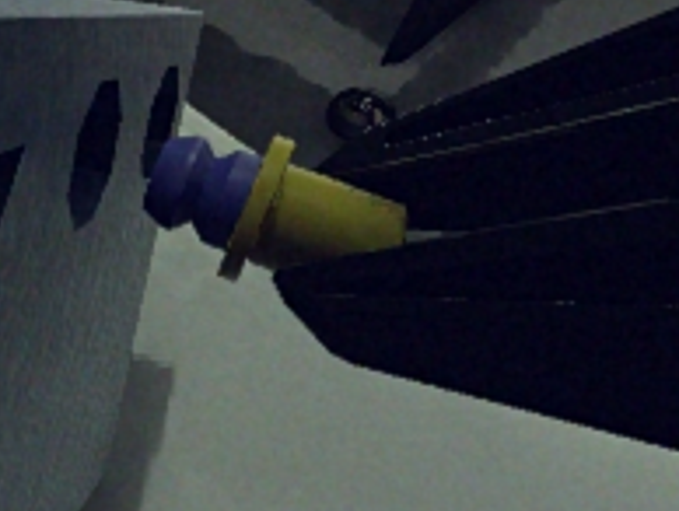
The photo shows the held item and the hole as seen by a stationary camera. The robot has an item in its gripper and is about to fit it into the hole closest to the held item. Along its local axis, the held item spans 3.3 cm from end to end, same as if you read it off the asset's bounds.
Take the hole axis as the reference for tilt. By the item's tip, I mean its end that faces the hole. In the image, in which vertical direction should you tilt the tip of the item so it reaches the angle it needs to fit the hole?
Down
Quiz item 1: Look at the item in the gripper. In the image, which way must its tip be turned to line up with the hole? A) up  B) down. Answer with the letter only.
B
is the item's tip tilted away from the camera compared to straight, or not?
no
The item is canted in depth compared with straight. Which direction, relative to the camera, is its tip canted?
Toward the camera
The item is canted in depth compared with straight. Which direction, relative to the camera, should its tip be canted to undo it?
Away from the camera
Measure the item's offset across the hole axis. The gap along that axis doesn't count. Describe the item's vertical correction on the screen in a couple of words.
Move it up
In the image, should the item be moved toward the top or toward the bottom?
Top
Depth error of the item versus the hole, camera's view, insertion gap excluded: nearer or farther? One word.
farther
